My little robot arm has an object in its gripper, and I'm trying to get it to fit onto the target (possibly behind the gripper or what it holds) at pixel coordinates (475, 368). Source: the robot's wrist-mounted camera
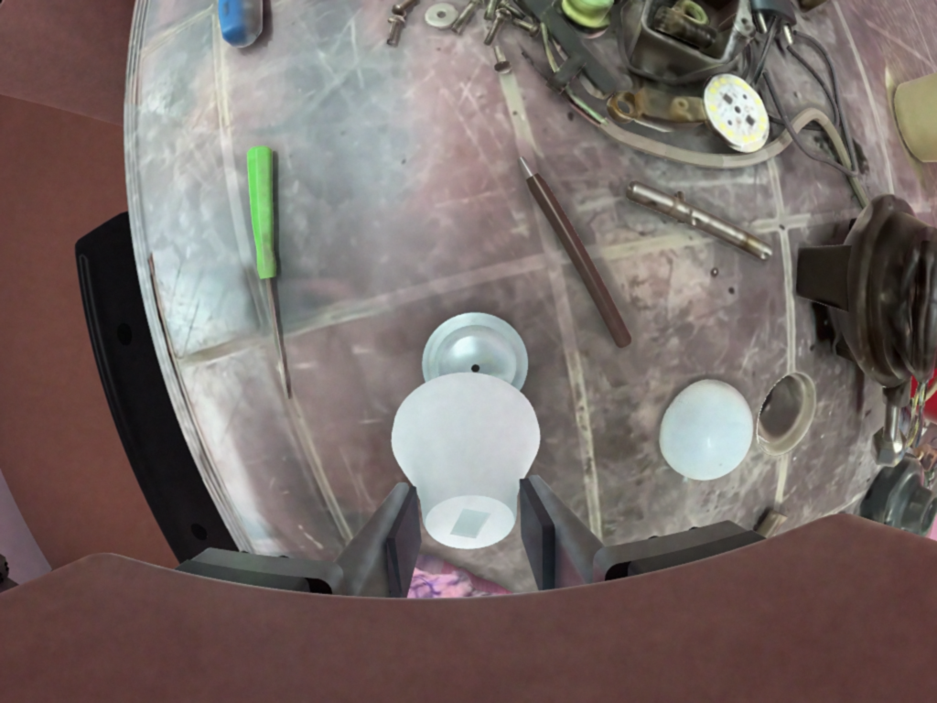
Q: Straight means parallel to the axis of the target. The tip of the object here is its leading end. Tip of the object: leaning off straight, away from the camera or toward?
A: Toward

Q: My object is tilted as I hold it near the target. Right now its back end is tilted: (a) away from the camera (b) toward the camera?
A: a

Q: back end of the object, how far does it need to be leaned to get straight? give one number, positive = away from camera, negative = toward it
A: -14.6°

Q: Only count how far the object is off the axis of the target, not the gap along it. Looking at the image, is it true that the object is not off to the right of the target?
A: Yes

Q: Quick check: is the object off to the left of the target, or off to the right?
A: It's off to the left.

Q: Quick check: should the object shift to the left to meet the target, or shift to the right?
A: It should shift to the right.

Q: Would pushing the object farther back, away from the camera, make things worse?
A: Yes

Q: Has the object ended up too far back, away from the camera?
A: Yes

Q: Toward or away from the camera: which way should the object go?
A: Toward the camera
